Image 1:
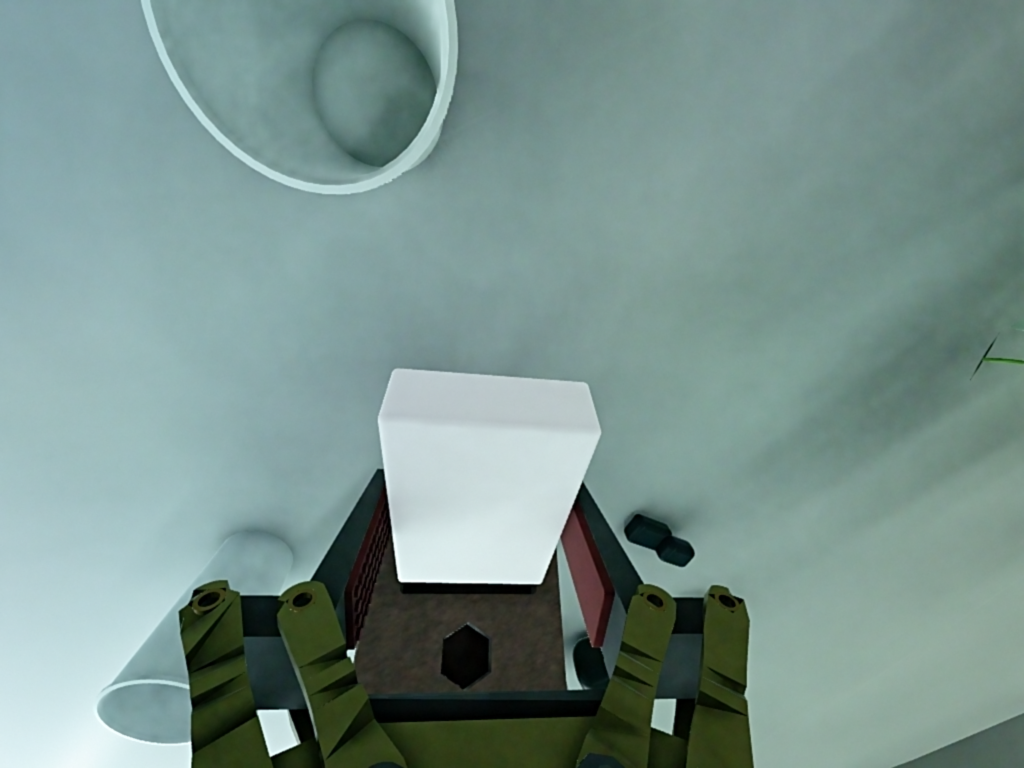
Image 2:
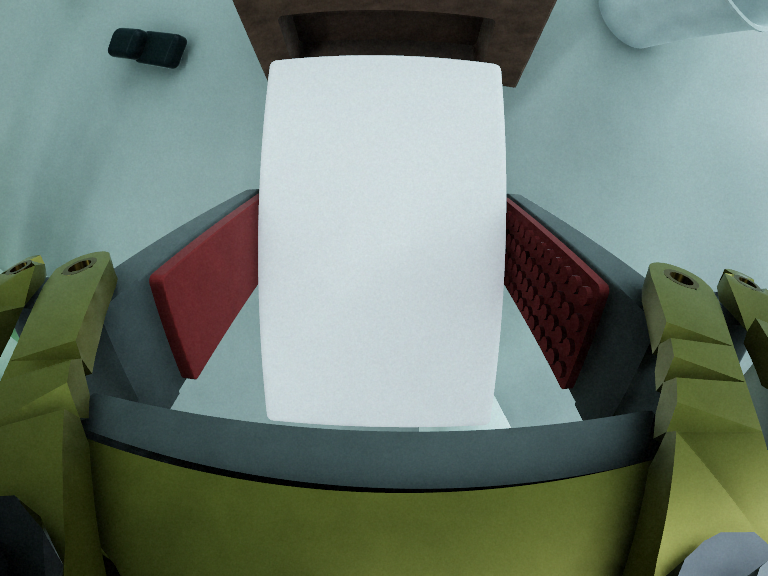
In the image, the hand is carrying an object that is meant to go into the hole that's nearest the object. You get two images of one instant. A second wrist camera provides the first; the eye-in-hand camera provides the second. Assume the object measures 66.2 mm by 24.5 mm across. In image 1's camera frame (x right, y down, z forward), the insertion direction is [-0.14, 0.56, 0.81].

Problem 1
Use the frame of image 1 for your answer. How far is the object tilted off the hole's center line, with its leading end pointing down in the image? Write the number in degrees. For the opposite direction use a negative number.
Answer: 15
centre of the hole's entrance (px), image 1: (470, 565)
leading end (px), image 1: (472, 558)
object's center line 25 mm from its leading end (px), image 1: (475, 531)
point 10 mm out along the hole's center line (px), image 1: (471, 561)
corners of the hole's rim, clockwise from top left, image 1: (406, 537), (534, 539), (536, 594), (399, 593)
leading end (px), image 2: (385, 72)
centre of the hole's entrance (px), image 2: (386, 39)
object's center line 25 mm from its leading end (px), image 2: (383, 146)
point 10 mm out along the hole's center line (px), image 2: (385, 59)
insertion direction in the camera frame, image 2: [0.03, -0.99, 0.14]
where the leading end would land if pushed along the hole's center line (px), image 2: (386, 40)
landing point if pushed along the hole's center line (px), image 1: (470, 564)
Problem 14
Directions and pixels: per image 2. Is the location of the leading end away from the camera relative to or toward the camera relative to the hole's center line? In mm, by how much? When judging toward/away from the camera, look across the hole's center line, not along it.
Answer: 0.4 mm away
